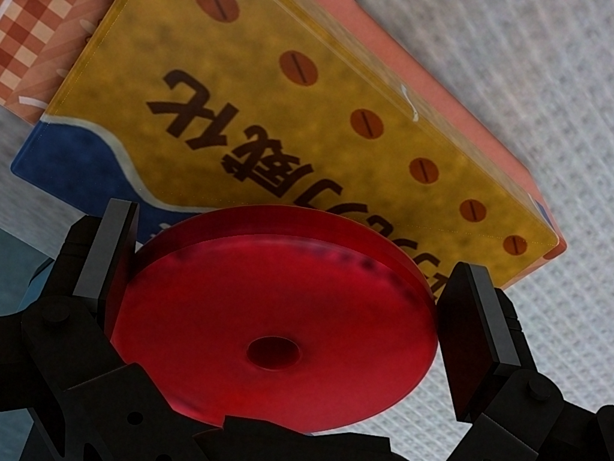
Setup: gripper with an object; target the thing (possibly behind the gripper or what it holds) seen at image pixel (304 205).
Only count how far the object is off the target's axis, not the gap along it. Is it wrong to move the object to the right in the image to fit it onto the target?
No
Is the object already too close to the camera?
No
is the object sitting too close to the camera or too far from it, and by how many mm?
too far from the camera, 24.4 mm
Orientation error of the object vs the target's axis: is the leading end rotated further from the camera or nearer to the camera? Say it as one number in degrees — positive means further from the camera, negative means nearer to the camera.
-5
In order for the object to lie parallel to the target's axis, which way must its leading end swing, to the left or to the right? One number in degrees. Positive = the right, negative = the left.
-1
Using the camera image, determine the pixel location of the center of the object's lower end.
(275, 318)
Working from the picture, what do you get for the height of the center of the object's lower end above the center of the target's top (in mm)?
24.6 mm
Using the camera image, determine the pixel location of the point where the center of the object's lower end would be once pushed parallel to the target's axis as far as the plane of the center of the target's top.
(277, 264)
